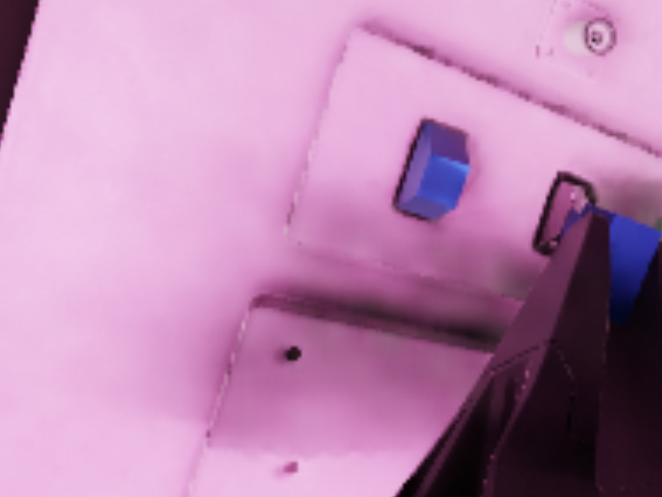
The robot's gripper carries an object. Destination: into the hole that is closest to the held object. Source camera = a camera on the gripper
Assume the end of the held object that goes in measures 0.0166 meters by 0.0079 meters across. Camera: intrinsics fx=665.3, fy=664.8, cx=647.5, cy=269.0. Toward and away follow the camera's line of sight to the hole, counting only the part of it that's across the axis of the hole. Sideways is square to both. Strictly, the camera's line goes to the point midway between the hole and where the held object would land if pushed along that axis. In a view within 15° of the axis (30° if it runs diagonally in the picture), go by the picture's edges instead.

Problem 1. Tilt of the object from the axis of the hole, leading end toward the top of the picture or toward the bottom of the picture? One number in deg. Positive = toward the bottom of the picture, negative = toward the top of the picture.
3

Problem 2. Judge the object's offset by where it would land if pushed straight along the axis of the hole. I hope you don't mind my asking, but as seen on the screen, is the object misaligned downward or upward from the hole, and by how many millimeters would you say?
Downward, 5.4 mm

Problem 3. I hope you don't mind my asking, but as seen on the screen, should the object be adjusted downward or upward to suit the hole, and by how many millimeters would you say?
Upward, 5.4 mm

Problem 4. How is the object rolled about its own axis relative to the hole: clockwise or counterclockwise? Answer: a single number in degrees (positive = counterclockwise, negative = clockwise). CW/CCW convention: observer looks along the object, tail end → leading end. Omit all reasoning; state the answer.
-3

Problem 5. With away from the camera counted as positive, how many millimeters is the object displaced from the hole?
-3.7 mm

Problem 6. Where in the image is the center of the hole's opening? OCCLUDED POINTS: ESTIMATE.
[566, 218]

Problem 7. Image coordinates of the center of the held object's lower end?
[571, 246]

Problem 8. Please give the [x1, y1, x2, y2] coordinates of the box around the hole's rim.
[539, 182, 589, 251]

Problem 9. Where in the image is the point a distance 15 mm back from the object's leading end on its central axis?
[597, 259]

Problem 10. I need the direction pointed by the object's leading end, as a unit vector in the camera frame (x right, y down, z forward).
[-0.48, -0.22, 0.85]

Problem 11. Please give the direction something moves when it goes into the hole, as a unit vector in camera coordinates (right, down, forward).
[-0.46, -0.27, 0.85]

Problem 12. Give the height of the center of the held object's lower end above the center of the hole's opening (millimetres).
19.4

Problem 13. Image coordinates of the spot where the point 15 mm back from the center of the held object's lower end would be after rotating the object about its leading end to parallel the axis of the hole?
[595, 262]

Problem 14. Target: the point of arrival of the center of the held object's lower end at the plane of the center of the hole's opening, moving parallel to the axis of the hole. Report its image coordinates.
[544, 228]
